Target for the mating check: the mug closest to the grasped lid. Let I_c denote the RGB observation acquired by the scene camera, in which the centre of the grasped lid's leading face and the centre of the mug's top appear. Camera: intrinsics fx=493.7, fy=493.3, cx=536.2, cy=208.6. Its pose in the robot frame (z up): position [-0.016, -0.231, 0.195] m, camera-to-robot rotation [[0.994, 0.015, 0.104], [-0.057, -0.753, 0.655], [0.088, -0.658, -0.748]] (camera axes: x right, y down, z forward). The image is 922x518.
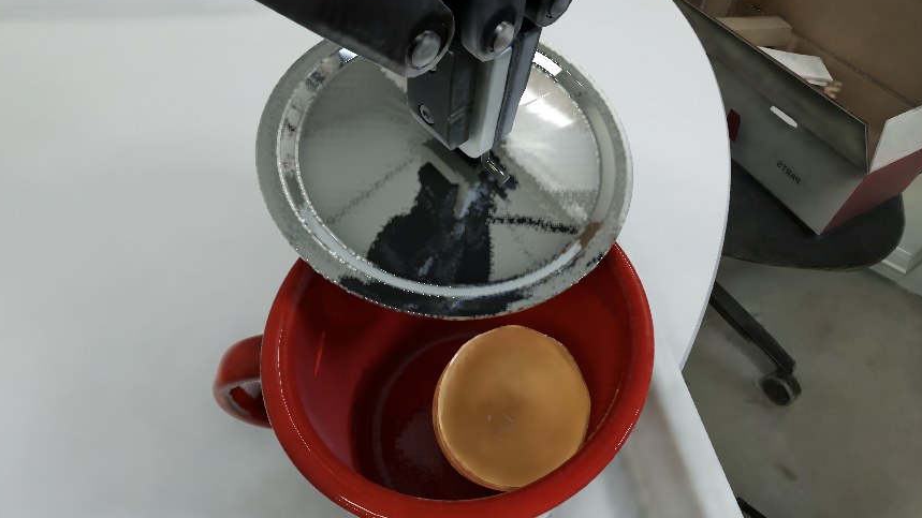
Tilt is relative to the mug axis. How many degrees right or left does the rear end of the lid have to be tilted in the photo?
6° left.
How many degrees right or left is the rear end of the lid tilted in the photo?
6° right.
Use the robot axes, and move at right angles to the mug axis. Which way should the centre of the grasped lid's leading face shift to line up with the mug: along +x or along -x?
+x
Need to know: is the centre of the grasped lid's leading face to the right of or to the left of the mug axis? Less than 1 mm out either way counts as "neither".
neither
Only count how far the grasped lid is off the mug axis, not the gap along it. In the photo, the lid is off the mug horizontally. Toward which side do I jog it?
The right side
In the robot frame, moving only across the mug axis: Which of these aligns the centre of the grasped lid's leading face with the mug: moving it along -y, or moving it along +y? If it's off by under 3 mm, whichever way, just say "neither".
-y
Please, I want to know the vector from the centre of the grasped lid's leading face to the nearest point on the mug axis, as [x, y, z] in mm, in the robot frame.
[3.6, -44.0, 0.0]
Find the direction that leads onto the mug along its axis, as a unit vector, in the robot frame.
[0.00, 0.00, -1.00]
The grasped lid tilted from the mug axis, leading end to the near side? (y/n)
No
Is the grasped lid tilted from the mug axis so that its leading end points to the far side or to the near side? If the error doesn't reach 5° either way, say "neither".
Far side
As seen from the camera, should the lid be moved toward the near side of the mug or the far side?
near
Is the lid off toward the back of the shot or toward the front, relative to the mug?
Toward the back
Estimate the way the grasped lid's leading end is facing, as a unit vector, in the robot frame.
[-0.12, 0.20, -0.97]
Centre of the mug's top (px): (468, 308)
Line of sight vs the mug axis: 30°
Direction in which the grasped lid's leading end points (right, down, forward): [-0.21, 0.48, 0.85]
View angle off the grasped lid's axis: 36°
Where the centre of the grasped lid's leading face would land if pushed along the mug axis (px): (461, 178)
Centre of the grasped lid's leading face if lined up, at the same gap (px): (467, 281)
